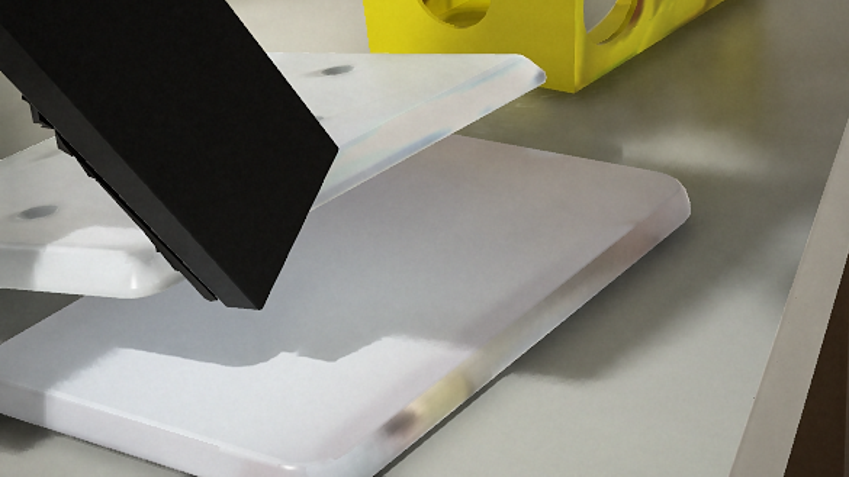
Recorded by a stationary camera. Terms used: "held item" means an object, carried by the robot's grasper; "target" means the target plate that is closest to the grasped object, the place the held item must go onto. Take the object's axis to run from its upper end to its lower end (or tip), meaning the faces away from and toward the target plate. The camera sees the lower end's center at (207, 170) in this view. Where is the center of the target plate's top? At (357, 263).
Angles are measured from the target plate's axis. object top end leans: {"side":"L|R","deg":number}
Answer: {"side":"L","deg":6}
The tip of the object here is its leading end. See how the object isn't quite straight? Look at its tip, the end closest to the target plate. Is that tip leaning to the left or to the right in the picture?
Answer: Right
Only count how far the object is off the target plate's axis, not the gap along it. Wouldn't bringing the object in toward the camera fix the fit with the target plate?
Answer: Yes
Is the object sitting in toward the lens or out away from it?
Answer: out
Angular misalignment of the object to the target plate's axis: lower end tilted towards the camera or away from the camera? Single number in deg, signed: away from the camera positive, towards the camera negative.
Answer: -6
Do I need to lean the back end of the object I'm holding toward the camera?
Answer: Yes.
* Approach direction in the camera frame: [0.05, 0.91, 0.40]
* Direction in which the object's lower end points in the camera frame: [0.16, 0.94, 0.31]
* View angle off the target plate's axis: 65°
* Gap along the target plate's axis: 10.3 mm
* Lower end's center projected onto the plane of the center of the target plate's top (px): (213, 226)
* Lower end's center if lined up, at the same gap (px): (352, 204)
